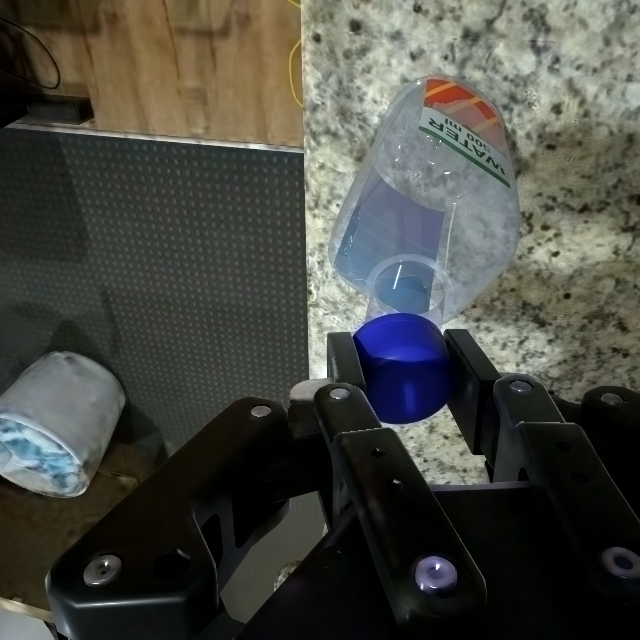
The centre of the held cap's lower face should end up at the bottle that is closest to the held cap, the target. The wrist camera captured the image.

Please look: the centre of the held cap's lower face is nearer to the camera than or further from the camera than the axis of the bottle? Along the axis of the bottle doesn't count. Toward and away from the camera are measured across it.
Further

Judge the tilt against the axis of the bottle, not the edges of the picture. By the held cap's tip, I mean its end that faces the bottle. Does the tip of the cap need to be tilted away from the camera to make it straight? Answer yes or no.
no

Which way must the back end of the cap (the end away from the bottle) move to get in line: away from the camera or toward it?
Away from the camera

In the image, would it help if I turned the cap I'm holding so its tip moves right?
Yes
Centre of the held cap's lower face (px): [395, 351]
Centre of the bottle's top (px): [402, 319]
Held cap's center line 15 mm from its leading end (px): [403, 384]
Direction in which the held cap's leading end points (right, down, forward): [-0.04, -0.59, 0.80]
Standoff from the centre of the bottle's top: 12 mm
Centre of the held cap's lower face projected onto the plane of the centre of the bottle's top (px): [399, 327]
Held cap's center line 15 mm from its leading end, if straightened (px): [389, 385]
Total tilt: 16°
